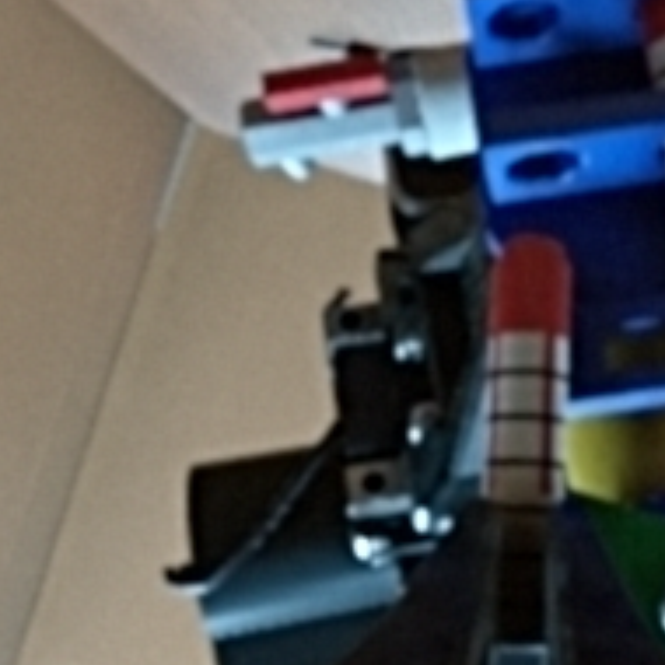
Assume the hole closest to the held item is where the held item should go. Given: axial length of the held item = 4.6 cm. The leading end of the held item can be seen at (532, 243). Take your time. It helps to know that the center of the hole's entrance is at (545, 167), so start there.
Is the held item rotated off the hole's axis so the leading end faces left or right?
right

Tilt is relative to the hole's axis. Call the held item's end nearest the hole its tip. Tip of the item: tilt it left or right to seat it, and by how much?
Left by 10°

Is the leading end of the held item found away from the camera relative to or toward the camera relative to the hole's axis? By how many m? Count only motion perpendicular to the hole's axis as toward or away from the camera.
toward, 0.006 m

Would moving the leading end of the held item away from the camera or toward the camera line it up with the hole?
away

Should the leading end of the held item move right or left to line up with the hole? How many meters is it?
right, 0.003 m

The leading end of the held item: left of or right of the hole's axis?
left
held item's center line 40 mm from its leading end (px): (520, 588)
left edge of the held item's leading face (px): (499, 243)
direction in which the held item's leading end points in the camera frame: [0.03, -0.98, 0.21]
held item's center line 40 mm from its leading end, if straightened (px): (585, 585)
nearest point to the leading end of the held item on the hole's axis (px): (559, 255)
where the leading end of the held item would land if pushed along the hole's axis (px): (517, 151)
